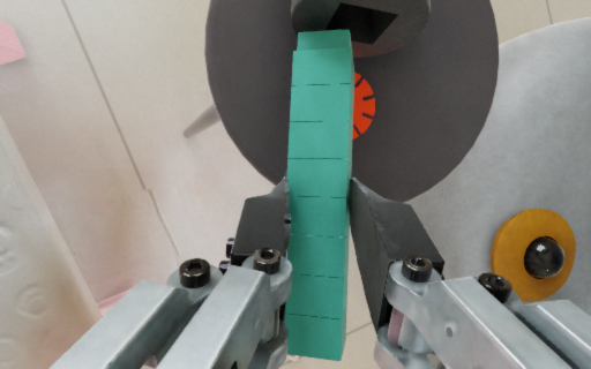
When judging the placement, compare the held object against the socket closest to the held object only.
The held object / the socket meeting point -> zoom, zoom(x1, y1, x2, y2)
zoom(140, 0, 490, 350)
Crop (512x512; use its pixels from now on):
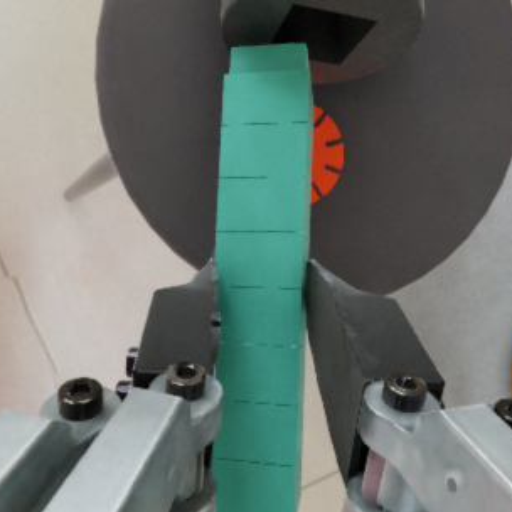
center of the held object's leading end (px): [272, 62]
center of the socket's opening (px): [318, 37]
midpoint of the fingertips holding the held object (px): [259, 263]
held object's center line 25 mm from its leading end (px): [268, 156]
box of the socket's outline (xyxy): [265, 3, 378, 65]
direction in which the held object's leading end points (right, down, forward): [0.05, -0.99, 0.10]
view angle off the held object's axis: 62.8°

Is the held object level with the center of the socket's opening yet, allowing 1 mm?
no
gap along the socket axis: 4.9 mm
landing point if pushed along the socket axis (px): [273, 45]

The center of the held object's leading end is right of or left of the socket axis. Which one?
left

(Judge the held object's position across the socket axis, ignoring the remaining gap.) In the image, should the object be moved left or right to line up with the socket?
Right

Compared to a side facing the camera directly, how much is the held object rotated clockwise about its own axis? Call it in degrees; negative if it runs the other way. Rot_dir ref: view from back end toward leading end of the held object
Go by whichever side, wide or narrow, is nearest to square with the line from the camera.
-8.6

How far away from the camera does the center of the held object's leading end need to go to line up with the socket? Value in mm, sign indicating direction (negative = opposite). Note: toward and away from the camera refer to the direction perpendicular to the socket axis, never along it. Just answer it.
-3.5

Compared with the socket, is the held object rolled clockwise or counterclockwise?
counterclockwise

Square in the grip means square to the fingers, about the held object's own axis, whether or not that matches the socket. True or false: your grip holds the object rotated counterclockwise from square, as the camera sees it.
True

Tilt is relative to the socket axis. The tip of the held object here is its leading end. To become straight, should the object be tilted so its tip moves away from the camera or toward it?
It should be tilted so its tip moves away from the camera.

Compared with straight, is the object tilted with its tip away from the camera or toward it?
It's tilted with its tip toward the camera.
